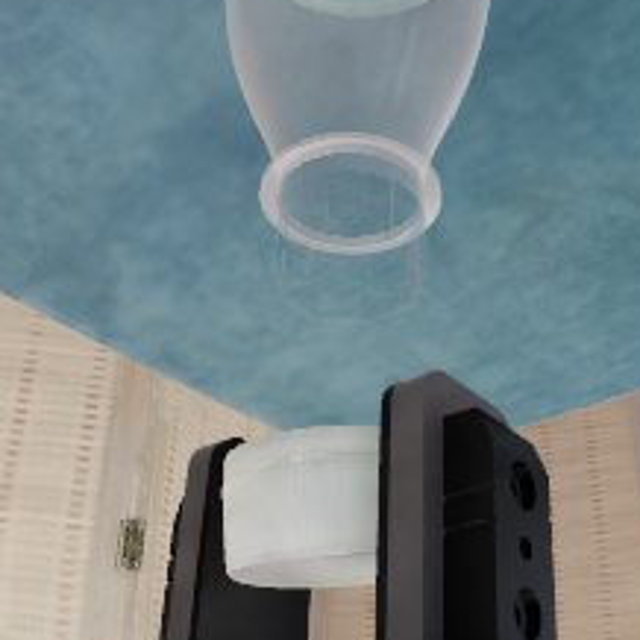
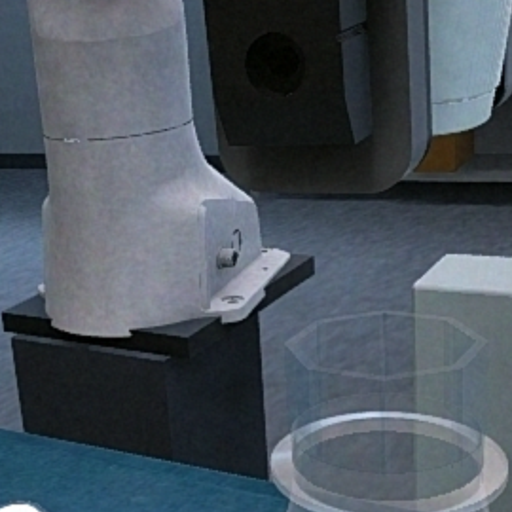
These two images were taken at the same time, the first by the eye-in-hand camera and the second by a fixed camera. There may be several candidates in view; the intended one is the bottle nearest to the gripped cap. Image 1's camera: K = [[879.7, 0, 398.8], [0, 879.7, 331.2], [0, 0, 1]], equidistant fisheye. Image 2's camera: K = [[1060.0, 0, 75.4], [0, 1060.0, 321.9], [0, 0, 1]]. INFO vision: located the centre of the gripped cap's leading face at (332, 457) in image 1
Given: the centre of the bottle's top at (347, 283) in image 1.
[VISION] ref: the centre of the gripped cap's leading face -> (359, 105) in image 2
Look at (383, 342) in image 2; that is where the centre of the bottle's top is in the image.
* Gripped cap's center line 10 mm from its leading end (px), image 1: (337, 527)
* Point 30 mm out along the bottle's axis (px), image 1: (343, 456)
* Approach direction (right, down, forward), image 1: [-0.01, -0.86, 0.52]
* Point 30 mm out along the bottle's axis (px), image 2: (378, 114)
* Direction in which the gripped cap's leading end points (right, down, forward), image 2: [0.00, 0.91, 0.42]
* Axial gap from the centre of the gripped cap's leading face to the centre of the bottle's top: 31.1 mm
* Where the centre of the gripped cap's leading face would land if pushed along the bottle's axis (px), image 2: (365, 340)
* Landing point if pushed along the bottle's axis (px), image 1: (338, 276)

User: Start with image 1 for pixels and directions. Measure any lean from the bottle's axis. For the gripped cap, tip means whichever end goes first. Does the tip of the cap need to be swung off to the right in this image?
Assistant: Yes.

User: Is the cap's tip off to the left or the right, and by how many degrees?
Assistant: The left, 5°

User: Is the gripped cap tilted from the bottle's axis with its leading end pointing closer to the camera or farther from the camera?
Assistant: Closer

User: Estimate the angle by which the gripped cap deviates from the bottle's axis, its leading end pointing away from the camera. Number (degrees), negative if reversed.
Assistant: -7

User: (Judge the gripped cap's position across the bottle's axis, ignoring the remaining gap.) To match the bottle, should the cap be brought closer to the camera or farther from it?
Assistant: Farther

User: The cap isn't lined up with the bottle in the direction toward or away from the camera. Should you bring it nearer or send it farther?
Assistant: Farther
